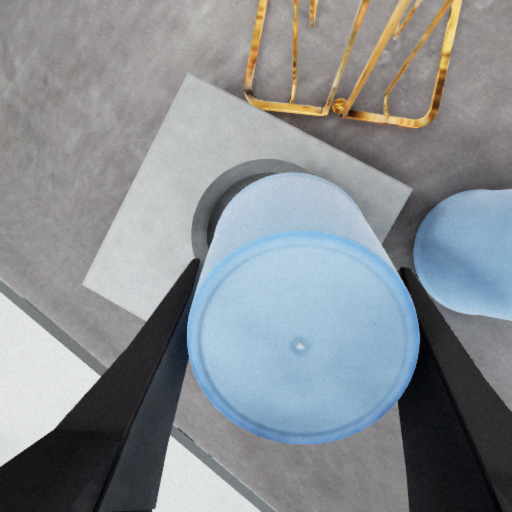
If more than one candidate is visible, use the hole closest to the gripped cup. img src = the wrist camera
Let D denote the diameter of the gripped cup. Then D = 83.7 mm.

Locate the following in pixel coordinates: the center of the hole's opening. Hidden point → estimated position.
(265, 235)
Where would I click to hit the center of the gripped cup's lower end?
(290, 252)
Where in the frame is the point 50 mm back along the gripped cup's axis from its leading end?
(293, 279)
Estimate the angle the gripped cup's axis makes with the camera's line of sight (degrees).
12°
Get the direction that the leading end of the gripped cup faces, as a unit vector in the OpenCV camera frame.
[0.07, -0.22, 0.97]
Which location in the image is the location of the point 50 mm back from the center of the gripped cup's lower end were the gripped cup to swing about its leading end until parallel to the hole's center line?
(291, 257)
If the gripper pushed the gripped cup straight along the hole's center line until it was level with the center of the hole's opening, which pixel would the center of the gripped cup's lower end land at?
(290, 252)
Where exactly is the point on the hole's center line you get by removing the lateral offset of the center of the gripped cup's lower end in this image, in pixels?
(264, 235)
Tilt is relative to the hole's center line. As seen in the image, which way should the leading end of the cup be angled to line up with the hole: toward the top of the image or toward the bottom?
bottom
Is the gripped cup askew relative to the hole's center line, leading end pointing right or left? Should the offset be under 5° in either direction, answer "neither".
neither
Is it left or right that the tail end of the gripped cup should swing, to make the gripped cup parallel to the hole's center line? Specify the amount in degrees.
left, 1°
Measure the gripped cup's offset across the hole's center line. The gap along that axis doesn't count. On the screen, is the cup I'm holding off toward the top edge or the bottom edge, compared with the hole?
bottom
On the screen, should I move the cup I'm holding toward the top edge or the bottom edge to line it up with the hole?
top
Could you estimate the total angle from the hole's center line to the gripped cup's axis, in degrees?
10°
